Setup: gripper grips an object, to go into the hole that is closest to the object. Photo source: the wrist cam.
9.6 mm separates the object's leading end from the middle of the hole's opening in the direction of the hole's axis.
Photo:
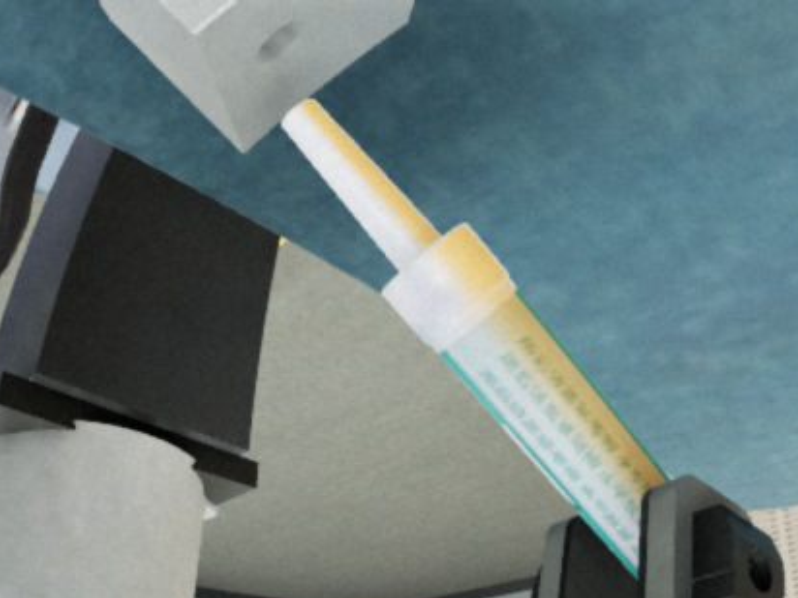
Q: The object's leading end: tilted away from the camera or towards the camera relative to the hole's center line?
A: Away

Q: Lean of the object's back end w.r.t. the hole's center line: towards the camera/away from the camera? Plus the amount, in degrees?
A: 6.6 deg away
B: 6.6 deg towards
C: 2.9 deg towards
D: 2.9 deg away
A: C

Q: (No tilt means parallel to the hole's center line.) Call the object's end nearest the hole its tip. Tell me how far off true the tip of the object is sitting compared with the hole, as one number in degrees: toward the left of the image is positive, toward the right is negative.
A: -2.9°

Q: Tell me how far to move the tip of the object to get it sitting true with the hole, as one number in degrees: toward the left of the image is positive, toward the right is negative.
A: 2.9°

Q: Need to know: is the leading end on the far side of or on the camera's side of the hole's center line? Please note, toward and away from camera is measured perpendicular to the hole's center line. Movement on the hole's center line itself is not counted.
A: Far side

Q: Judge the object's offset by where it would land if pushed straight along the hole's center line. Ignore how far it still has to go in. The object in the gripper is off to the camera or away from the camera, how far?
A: Away from the camera, 3.6 mm.

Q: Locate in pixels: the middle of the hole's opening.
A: (278, 42)

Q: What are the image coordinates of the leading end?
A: (297, 112)

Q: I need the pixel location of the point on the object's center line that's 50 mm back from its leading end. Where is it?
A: (508, 357)

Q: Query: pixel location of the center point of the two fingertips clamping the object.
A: (649, 557)

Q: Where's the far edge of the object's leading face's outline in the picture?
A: (302, 116)

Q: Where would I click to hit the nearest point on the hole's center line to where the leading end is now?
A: (319, 83)

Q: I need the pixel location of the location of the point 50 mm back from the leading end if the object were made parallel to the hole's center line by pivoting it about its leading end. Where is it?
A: (519, 343)
